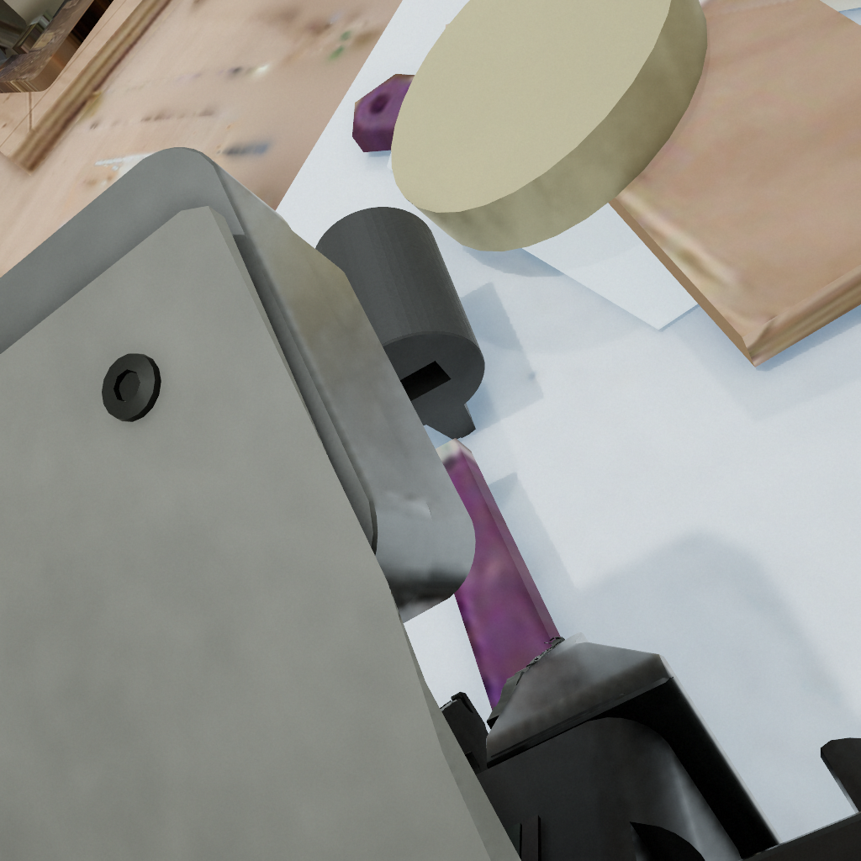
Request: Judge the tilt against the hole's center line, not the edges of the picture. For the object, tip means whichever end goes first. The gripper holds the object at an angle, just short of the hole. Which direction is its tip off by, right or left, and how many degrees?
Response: Left, 3 degrees
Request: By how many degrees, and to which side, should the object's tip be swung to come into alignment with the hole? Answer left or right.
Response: 3 degrees, right
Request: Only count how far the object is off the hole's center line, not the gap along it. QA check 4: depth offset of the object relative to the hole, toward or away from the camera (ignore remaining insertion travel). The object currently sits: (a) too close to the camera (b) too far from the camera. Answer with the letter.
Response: b
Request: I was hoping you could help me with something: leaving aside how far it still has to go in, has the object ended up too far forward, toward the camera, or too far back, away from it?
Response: back
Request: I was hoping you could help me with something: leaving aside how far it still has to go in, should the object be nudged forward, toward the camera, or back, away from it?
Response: forward
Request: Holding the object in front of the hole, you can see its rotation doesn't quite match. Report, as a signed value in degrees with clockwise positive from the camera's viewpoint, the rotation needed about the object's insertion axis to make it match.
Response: +3 degrees
